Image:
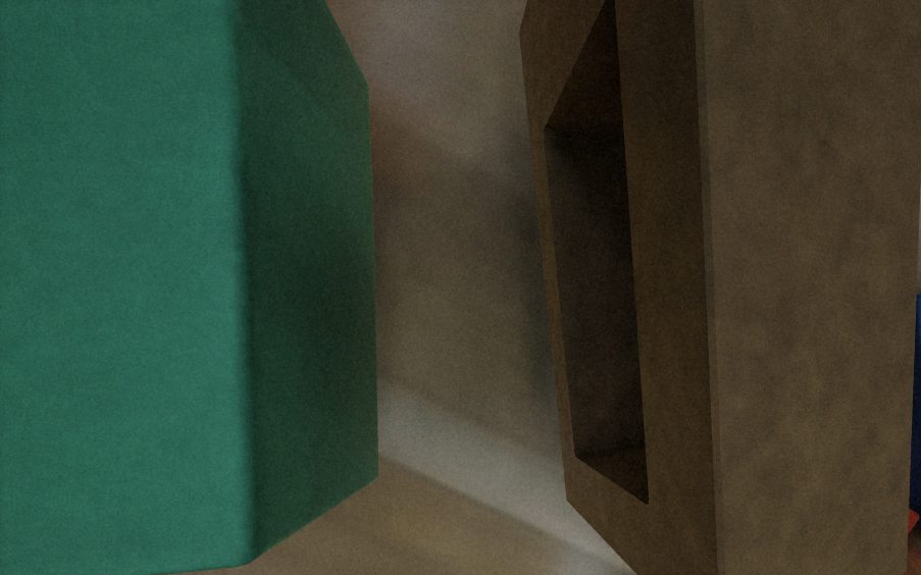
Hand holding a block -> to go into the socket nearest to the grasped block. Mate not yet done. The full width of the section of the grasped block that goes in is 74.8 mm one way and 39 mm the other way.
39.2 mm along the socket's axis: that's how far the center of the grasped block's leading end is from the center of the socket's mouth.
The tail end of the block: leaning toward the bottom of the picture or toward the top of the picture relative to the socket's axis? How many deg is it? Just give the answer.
Up, 4 degrees
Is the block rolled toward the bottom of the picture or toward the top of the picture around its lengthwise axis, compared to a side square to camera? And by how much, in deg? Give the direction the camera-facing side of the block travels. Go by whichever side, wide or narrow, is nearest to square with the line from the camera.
Up, 14 degrees
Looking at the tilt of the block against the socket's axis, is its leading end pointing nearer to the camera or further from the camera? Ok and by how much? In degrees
Nearer, 12 degrees
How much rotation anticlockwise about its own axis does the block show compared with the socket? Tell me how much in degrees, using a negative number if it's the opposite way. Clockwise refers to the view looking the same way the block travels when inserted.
3
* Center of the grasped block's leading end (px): [331, 256]
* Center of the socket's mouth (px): [588, 290]
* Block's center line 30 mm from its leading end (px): [29, 227]
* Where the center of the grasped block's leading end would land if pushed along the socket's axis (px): [589, 266]
